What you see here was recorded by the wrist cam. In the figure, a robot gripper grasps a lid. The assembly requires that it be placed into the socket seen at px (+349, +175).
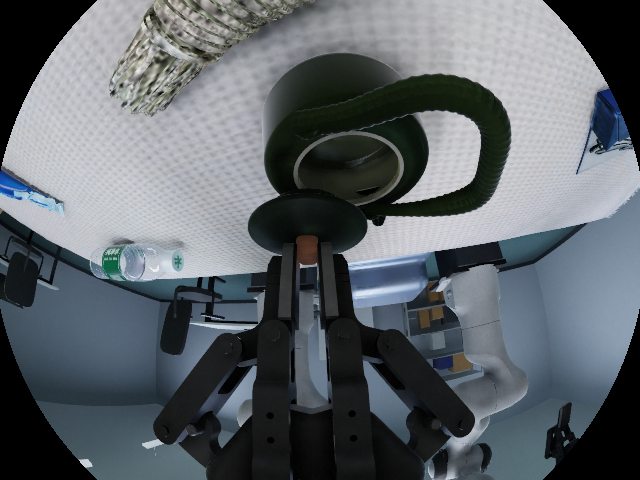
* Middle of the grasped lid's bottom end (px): [307, 213]
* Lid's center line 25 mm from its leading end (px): [307, 256]
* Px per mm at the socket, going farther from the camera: 1.3
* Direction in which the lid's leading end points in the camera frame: [-0.03, -0.89, 0.46]
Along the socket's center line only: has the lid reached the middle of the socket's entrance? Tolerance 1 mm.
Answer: No
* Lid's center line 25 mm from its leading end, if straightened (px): [308, 256]
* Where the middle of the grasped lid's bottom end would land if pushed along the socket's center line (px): [307, 196]
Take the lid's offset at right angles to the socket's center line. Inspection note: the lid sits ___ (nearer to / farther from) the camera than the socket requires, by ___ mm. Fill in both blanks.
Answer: Farther from, 15.5 mm
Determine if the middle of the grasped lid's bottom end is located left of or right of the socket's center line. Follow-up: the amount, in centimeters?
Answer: Left, 2.32 cm
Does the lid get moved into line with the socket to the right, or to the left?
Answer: right
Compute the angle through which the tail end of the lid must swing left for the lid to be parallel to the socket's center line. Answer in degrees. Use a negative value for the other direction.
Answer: 0
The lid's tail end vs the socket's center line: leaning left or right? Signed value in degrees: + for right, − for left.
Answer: 0
